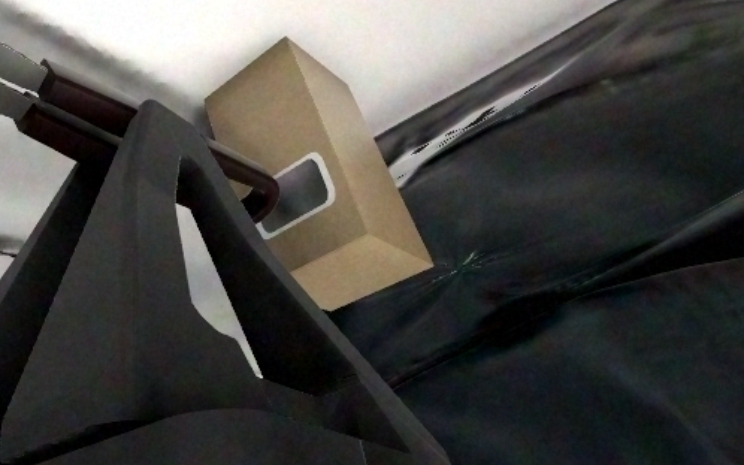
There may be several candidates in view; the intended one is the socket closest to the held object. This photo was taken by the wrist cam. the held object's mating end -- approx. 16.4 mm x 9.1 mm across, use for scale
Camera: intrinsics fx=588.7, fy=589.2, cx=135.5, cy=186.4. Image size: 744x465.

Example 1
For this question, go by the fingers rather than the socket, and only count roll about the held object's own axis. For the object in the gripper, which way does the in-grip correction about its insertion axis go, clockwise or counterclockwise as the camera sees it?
clockwise
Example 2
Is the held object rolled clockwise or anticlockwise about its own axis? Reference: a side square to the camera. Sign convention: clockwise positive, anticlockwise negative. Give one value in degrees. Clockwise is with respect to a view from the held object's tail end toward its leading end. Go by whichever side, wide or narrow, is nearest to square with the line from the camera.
17
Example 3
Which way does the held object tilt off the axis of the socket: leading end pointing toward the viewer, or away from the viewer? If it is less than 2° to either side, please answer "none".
none
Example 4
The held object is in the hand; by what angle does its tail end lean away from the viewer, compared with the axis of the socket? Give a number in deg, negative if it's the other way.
1
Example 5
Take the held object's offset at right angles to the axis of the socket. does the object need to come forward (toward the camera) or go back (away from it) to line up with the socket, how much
back, 3.5 mm
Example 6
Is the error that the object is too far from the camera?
No
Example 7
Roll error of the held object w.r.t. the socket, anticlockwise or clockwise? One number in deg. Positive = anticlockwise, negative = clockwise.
23
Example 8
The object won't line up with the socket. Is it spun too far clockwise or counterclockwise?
It's spun 23° too far counterclockwise.
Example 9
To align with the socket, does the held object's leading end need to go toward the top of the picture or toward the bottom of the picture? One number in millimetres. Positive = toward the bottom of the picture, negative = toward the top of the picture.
-4.8
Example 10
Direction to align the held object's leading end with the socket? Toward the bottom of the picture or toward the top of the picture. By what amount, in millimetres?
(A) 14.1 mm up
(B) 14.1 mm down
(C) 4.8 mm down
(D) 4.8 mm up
D
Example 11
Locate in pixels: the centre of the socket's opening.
[289, 196]
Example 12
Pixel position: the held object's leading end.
[265, 204]
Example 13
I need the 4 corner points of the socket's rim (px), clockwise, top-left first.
[252, 193], [313, 155], [331, 199], [265, 236]
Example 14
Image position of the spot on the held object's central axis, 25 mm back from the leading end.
[202, 175]
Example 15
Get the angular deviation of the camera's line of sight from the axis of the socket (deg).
37
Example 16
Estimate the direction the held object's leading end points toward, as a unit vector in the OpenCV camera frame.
[0.73, 0.30, 0.62]
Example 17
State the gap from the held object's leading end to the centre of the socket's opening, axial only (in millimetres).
12.4
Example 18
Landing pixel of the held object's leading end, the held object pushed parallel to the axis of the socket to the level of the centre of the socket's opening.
[291, 216]
